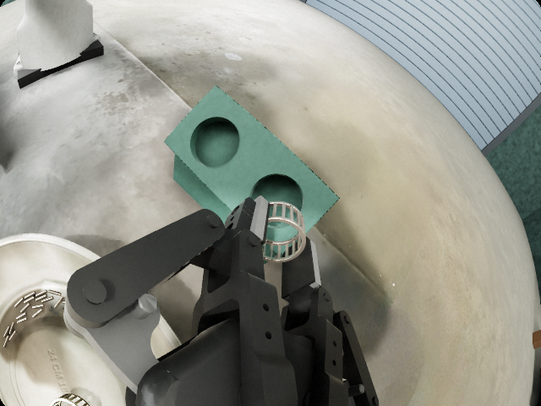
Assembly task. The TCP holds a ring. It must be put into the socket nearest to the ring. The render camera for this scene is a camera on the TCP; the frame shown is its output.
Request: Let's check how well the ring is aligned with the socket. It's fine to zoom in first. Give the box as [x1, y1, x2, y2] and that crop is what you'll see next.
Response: [220, 150, 380, 310]
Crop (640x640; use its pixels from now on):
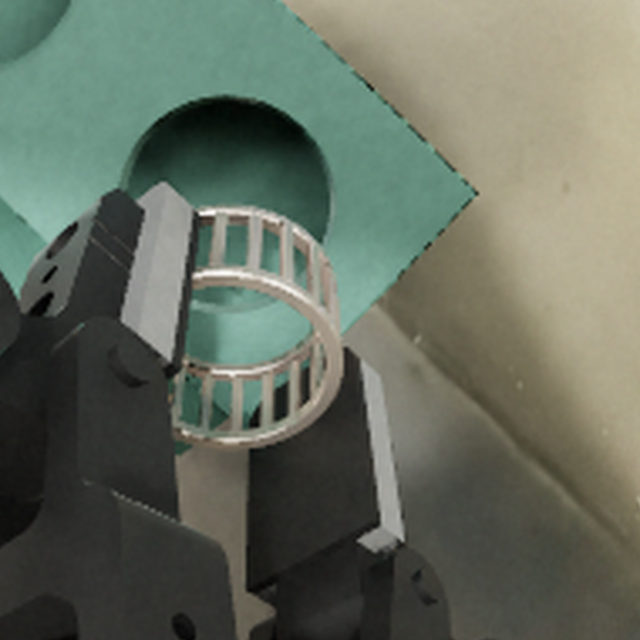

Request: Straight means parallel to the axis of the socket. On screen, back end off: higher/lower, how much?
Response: Lower, 28.8°

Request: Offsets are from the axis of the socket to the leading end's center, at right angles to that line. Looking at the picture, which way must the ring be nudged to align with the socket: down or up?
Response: Up

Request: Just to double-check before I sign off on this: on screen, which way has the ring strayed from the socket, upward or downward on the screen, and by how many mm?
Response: Downward, 13.5 mm

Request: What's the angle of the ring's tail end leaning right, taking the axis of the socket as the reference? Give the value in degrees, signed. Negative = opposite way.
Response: -1.5
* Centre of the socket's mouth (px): (226, 205)
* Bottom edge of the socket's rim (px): (225, 314)
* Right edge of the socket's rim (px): (335, 205)
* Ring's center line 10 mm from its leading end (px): (228, 334)
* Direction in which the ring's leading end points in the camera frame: [0.07, -0.51, 0.85]

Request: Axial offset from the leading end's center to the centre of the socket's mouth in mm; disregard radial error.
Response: Can't tell exactly from nearly end-on: roughly 8 to 25 mm. A side view would help.
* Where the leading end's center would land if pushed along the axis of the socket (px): (233, 282)
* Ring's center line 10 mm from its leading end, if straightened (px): (229, 303)
